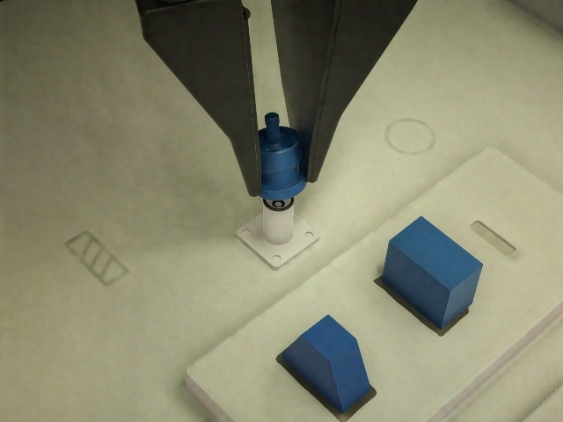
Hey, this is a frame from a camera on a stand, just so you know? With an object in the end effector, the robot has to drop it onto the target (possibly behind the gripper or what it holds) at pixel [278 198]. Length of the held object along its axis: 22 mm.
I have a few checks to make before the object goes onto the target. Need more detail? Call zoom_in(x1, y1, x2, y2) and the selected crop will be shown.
zoom_in(190, 70, 340, 220)
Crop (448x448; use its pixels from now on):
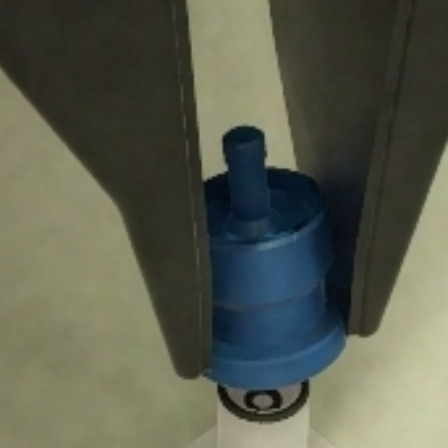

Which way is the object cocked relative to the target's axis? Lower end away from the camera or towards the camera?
towards

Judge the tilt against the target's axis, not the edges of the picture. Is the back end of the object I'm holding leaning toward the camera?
No.

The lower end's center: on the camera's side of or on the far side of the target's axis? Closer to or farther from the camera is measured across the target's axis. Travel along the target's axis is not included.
far side

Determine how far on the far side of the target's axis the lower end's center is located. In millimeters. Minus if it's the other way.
1.8

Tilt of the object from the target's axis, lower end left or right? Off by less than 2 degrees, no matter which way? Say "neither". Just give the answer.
right

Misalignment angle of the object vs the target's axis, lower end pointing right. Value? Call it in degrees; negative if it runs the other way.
7
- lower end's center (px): (267, 346)
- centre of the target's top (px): (263, 383)
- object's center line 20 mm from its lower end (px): (245, 157)
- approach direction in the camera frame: [-0.02, 0.65, 0.76]
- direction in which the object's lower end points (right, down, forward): [0.10, 0.80, 0.59]
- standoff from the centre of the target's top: 3.1 mm
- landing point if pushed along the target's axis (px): (266, 368)
